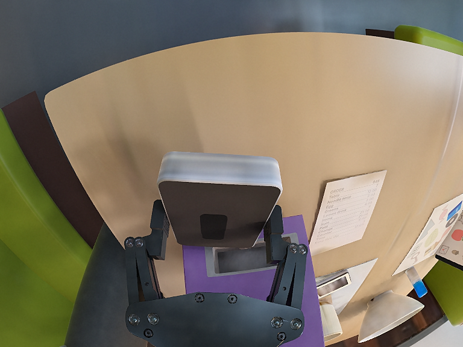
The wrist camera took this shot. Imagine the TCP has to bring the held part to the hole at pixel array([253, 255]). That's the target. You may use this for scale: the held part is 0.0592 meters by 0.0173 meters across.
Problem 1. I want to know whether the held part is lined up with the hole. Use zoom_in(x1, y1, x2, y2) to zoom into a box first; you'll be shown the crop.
zoom_in(150, 70, 390, 310)
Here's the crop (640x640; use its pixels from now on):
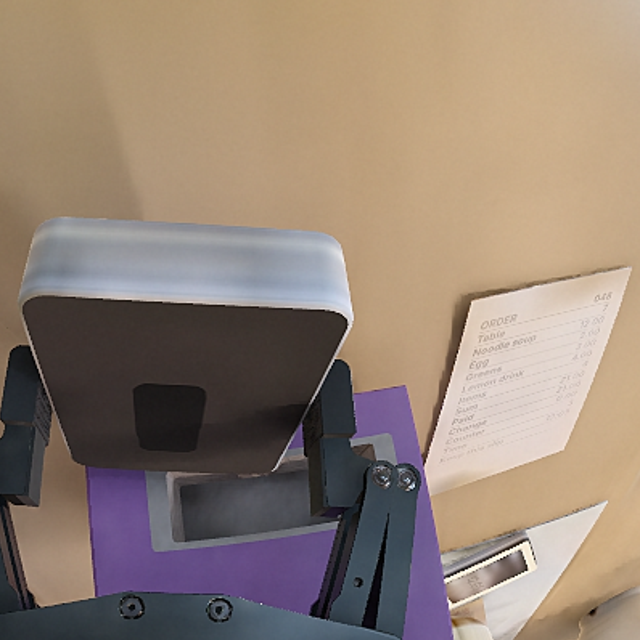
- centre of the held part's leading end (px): (174, 445)
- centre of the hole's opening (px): (275, 494)
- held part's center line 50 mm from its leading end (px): (180, 366)
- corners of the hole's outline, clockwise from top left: (165, 471), (373, 442), (385, 512), (173, 543)
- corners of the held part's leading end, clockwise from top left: (87, 414), (263, 422), (265, 475), (81, 467)
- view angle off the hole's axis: 7°
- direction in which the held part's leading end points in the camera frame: [-0.09, 0.61, 0.79]
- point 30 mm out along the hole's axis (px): (280, 481)
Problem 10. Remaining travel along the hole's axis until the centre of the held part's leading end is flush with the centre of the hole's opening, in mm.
Unclear when looking along the axis: roughly 0 to 13 mm. A side view would help.
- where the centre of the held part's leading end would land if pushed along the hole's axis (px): (176, 449)
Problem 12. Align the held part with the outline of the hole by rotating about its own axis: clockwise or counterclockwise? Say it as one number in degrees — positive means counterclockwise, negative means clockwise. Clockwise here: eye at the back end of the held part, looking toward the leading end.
+7
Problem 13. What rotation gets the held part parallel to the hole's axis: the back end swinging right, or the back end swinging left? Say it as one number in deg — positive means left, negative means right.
+8
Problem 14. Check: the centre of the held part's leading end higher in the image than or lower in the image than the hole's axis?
higher
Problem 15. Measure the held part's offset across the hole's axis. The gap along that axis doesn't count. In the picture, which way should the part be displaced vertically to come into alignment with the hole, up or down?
Down
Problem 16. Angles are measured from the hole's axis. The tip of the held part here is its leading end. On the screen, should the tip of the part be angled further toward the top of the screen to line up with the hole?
Yes
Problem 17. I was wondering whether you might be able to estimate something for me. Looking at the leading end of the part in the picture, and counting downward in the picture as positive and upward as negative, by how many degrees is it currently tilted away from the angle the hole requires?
+10°
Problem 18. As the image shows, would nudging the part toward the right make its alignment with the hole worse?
No
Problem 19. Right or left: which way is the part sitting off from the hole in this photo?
left
